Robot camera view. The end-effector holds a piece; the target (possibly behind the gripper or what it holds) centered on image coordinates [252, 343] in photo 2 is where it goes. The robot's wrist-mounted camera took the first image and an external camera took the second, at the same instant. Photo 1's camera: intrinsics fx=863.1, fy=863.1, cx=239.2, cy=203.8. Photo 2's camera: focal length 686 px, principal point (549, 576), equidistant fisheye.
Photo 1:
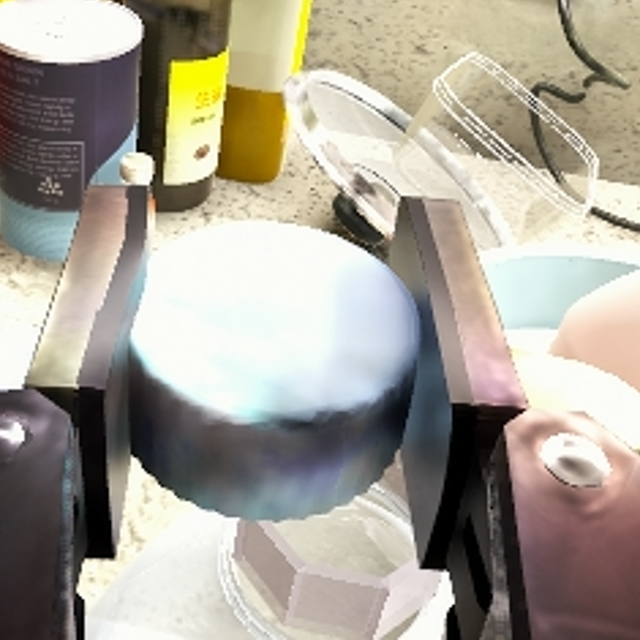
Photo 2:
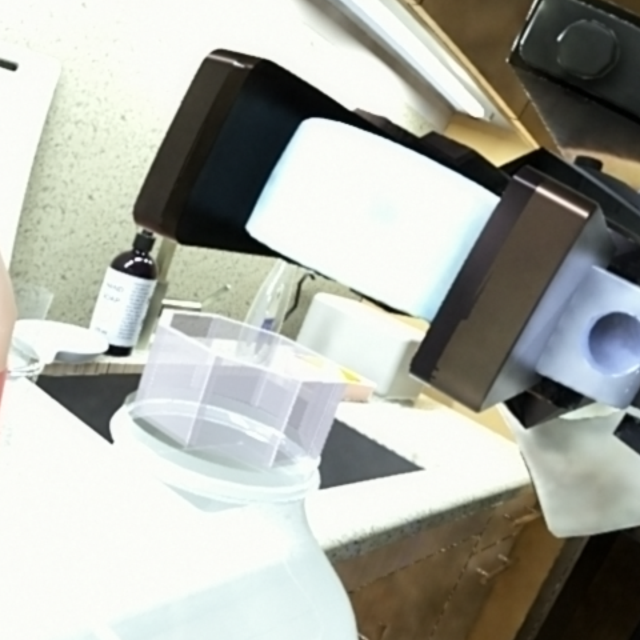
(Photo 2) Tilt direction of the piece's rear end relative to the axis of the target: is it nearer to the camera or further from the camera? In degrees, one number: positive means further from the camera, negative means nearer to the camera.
-1.5

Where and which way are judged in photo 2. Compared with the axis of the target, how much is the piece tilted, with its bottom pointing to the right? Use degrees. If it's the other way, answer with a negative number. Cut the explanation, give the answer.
-2.8

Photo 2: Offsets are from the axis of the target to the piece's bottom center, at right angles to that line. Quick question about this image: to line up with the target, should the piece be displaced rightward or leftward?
It should be displaced leftward.

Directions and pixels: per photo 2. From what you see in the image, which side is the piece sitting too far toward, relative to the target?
The right

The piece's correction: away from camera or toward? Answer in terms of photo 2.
Away from the camera.

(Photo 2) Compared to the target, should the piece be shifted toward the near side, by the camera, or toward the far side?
Toward the far side, 6 mm.
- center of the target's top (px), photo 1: (349, 487)
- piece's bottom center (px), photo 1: (261, 401)
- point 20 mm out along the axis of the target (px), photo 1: (381, 370)
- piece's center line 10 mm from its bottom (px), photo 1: (266, 335)
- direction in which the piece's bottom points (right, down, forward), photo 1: [-0.05, 0.83, 0.56]
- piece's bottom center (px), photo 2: (370, 283)
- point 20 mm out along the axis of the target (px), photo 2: (314, 196)
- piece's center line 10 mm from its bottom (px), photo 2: (411, 207)
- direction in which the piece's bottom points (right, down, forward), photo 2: [-0.49, 0.81, 0.32]
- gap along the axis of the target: 13 mm
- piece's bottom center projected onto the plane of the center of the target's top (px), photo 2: (328, 381)
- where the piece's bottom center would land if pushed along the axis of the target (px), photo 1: (248, 473)
